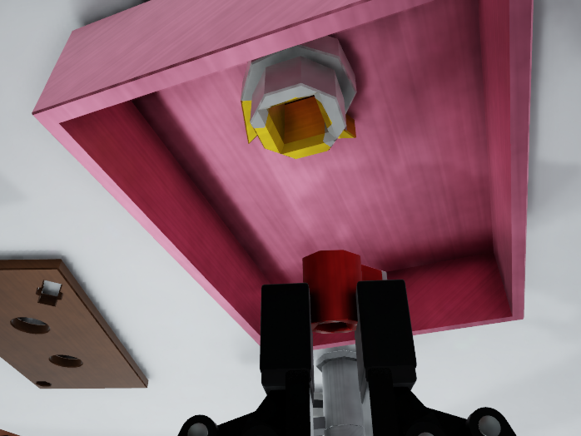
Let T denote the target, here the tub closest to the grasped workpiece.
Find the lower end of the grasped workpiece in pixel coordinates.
(346, 264)
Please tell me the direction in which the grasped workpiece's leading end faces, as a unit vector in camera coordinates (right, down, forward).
[-0.02, -0.92, 0.39]
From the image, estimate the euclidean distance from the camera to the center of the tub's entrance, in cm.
10.6 cm
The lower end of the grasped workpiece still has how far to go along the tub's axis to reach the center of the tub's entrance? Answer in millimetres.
2.3 mm
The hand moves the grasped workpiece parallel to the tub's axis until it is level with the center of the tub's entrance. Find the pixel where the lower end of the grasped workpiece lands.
(346, 255)
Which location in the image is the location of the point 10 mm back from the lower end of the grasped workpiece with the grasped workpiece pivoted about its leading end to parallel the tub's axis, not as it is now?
(349, 305)
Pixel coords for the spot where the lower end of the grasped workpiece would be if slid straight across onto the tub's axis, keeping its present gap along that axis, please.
(342, 252)
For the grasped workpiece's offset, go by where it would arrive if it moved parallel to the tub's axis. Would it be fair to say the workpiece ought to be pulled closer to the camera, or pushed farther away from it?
pulled
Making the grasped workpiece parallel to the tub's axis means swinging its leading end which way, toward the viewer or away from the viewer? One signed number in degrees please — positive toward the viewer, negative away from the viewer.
-14
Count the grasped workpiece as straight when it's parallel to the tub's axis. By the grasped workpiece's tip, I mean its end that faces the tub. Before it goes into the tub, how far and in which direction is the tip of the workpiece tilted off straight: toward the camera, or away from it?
14° toward the camera
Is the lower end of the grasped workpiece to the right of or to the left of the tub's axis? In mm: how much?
0.6 mm right
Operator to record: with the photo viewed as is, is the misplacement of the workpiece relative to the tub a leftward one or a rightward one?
Rightward
